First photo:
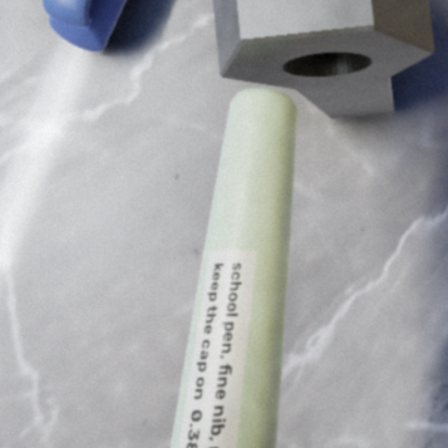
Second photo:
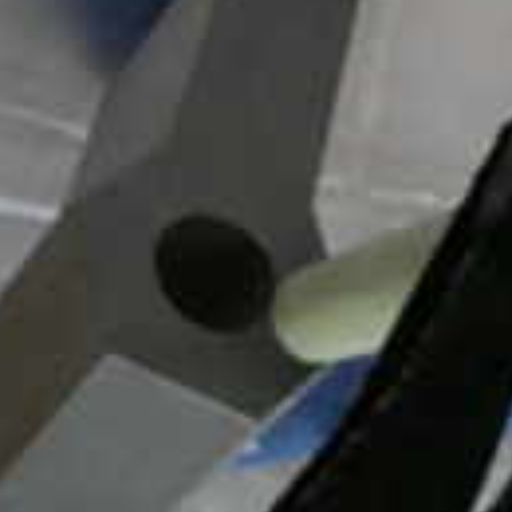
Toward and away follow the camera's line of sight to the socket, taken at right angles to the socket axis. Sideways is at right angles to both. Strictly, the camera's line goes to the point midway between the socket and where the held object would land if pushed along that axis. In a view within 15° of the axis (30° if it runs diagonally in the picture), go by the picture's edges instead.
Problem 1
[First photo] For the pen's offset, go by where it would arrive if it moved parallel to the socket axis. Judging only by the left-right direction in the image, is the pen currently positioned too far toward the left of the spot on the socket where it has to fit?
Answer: Yes

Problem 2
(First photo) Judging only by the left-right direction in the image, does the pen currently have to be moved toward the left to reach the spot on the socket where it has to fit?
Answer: No

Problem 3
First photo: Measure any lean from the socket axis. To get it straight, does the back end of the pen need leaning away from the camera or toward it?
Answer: Away from the camera

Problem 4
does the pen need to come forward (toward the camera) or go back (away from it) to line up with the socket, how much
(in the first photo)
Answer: back, 2.0 mm

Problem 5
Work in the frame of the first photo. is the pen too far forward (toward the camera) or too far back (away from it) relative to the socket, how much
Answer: too far forward, 2.0 mm

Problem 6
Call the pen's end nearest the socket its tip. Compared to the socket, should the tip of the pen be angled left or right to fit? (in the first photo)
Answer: Left.

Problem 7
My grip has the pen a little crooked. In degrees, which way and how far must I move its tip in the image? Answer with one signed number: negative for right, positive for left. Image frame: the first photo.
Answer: 9.3°
